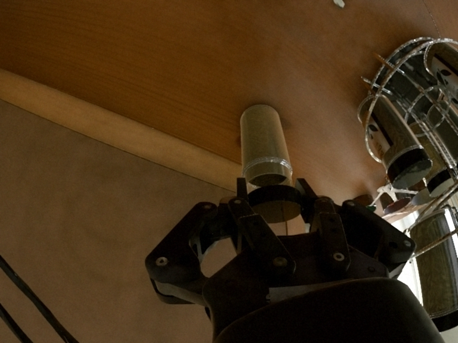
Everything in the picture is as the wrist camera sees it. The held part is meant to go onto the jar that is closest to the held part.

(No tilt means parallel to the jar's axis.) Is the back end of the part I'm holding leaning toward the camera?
No.

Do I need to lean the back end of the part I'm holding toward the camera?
Yes.

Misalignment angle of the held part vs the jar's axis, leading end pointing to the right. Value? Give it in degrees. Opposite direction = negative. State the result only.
1

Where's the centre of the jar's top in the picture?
(268, 187)

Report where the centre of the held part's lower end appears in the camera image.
(273, 199)

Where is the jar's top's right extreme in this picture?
(292, 184)

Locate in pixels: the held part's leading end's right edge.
(301, 196)

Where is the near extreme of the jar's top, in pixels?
(266, 172)

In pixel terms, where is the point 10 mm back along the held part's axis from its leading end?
(274, 210)

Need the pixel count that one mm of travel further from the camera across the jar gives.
0.7

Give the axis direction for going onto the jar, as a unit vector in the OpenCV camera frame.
[0.02, -0.79, 0.61]

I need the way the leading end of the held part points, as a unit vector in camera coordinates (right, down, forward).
[0.02, -0.81, 0.58]

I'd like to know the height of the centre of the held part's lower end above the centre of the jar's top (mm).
11.5 mm

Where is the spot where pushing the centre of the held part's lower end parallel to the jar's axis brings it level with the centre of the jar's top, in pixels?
(271, 187)
